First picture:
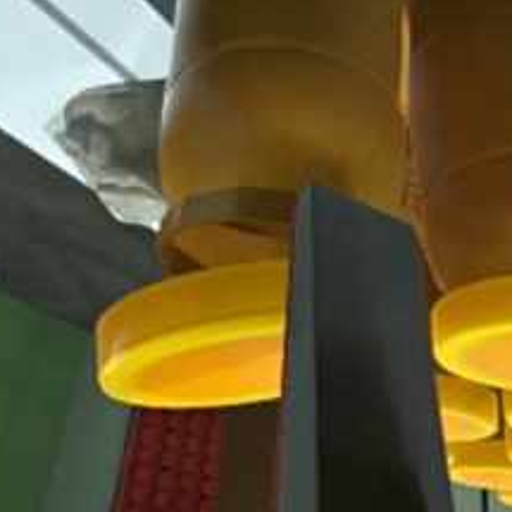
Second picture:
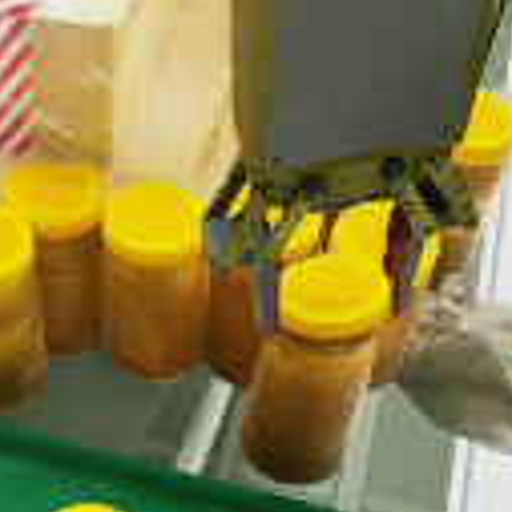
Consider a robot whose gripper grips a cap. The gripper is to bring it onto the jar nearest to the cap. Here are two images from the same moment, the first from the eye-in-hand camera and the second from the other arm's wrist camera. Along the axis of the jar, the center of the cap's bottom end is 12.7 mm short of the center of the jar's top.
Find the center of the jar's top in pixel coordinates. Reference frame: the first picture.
(271, 272)

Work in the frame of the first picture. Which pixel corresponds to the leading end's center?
(245, 318)

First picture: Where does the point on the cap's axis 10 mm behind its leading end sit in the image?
(251, 367)

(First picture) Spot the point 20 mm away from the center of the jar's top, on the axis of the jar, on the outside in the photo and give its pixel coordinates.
(259, 364)

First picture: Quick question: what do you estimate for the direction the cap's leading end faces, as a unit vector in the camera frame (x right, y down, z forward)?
[-0.14, -0.84, 0.52]

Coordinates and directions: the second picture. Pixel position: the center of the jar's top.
(328, 311)

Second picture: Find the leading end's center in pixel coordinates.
(330, 303)

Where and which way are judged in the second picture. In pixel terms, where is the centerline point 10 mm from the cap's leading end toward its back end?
(330, 287)

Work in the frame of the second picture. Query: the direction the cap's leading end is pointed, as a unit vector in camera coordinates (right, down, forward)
[0.13, 0.74, 0.66]

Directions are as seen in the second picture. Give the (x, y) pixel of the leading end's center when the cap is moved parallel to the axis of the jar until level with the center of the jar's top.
(326, 320)

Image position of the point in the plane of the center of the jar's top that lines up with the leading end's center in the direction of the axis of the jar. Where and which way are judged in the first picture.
(253, 260)

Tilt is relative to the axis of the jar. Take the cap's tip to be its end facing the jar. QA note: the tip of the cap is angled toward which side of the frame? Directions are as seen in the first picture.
Left

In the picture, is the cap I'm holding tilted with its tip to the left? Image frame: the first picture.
Yes

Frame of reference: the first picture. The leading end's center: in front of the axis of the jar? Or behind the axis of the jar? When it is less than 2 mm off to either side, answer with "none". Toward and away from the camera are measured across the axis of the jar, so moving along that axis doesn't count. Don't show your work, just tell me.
In front

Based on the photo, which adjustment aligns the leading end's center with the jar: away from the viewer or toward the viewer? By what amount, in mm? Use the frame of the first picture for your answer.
5 mm away

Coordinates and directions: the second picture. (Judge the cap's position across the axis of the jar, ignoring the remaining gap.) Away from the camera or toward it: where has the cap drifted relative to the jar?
Toward it
